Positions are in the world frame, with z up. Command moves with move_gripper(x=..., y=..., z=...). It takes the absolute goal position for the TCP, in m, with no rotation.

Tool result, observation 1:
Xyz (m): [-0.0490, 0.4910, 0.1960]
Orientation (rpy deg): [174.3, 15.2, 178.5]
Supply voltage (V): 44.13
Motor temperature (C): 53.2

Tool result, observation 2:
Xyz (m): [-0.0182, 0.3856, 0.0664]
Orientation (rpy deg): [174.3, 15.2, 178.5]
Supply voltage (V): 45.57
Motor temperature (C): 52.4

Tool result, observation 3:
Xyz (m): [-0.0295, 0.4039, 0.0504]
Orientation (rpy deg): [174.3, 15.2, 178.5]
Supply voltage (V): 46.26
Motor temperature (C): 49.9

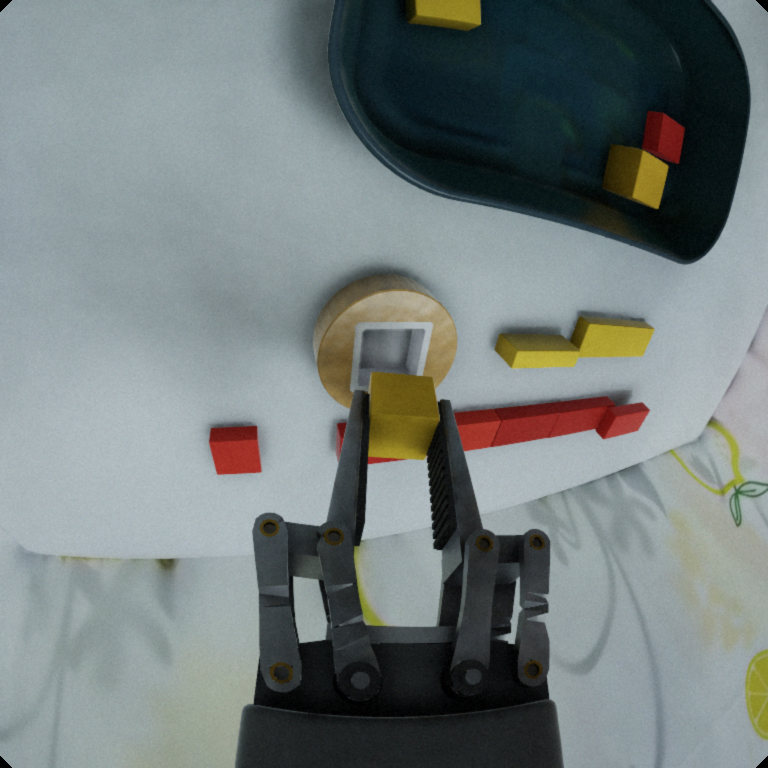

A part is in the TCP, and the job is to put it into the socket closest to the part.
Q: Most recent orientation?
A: [174.3, 15.2, 178.5]
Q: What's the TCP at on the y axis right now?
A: 0.4039 m
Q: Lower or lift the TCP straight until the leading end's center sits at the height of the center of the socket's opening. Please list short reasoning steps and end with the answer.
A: Now at [-0.0295, 0.4039, 0.0504]
Move by [0.0000, 0.0000, -0.0170]
x: -0.0295 + 0.0000 = -0.0295
y: 0.4039 + 0.0000 = 0.4039
z: 0.0504 - 0.0170 = 0.0334
Answer: move_gripper(x=-0.0295, y=0.4039, z=0.0334)
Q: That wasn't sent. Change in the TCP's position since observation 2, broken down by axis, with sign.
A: [-0.0113, 0.0183, -0.0160]
